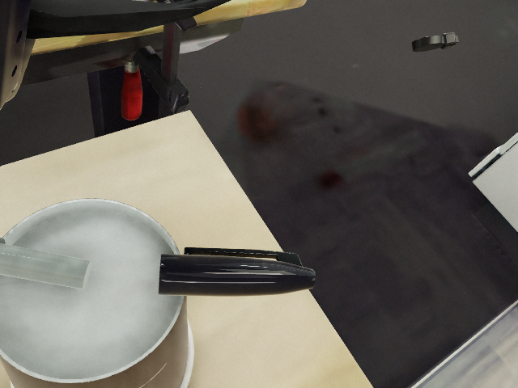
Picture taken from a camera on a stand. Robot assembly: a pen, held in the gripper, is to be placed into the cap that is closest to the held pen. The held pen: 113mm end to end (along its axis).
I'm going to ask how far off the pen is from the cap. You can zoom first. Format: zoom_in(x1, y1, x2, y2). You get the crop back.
zoom_in(0, 108, 280, 388)
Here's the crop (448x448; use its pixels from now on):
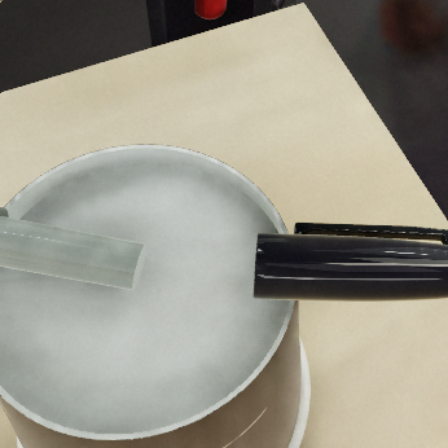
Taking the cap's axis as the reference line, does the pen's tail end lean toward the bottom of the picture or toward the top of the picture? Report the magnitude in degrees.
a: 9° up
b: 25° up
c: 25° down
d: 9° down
a
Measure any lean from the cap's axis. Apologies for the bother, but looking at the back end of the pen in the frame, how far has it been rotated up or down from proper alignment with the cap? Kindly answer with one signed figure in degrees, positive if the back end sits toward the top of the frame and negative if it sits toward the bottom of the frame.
+9°
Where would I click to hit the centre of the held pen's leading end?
(139, 266)
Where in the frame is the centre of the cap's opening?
(254, 265)
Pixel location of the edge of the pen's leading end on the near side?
(136, 266)
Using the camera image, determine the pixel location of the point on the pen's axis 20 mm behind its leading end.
(30, 246)
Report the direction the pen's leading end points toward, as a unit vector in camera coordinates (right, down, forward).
[0.96, 0.22, 0.18]
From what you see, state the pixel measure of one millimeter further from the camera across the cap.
0.0
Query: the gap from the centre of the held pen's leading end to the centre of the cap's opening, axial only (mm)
21.7 mm
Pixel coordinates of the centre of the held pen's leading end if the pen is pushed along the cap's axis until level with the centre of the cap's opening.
(254, 270)
